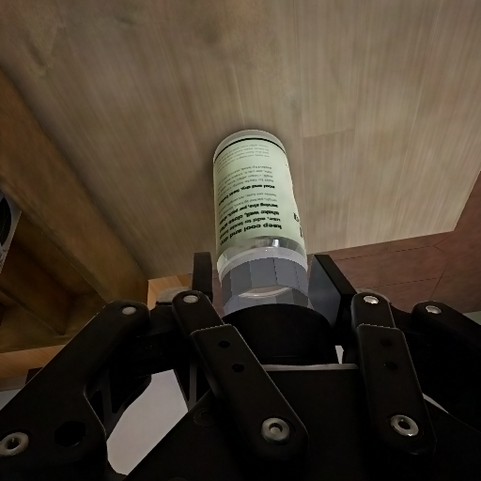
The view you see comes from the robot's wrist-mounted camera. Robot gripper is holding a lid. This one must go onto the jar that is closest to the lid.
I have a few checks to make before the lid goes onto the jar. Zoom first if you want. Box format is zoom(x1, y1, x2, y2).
zoom(90, 130, 360, 400)
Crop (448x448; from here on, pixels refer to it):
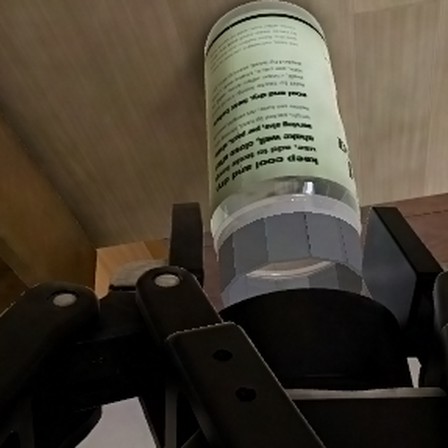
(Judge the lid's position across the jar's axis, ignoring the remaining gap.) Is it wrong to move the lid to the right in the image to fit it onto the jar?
No
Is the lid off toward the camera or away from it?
toward
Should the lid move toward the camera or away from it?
away
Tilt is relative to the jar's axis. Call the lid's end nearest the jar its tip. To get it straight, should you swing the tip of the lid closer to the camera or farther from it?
closer
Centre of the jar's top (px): [295, 294]
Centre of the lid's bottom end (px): [294, 345]
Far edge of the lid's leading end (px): [301, 391]
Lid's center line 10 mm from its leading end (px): [299, 386]
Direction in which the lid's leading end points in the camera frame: [-0.06, -0.73, 0.68]
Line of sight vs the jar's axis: 63 degrees
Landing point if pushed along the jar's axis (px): [282, 247]
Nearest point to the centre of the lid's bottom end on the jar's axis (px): [307, 384]
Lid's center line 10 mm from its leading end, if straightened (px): [300, 388]
